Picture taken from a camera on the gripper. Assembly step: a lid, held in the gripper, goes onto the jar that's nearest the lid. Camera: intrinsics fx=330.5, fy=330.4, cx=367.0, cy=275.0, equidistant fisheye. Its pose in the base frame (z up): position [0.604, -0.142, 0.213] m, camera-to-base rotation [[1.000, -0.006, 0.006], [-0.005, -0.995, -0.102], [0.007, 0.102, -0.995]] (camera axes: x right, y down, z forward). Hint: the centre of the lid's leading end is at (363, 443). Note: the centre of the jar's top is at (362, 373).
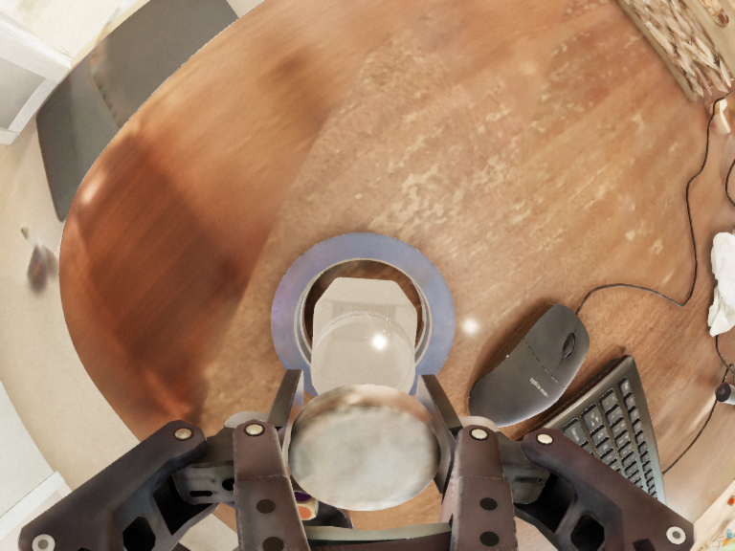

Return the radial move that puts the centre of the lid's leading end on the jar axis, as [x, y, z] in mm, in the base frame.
[-0.3, 16.6, 0.0]
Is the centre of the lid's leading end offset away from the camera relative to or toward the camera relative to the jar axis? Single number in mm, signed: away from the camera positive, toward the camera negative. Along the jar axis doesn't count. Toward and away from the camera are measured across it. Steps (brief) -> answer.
Leading end at (363, 443), jar at (362, 373)
Gap along the axis ≈ 18.9 mm
Pushed straight on, it lands at (363, 414)
Its miss has a component of 41.4 px away from the camera
Scale that way ≈ 2.49 px/mm
Offset = 41.4 / 2.49 = 16.6 mm
Answer: +16.6
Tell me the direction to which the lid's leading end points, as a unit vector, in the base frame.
[-0.01, 0.10, -0.99]
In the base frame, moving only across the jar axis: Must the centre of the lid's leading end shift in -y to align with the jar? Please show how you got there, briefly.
Move right ≈ -0.6 mm, along [1.00, -0.02, 0.00]
Move away from the camera ≈ -16.6 mm, along [-0.02, -1.00, 0.00]
y: -0.6 × -0.02 + -16.6 × -1.0 = 16.6 mm
Answer: no
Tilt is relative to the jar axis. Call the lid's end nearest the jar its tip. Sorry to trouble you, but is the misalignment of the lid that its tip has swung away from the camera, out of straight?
No
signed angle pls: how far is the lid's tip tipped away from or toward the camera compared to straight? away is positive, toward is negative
-6°
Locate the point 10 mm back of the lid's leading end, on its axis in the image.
(363, 465)
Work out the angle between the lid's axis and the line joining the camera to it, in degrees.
41 degrees
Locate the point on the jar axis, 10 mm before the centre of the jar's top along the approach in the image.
(362, 385)
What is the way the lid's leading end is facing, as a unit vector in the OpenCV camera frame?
[-0.02, -0.20, 0.98]
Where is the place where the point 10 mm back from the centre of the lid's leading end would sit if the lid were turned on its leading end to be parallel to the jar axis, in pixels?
(363, 463)
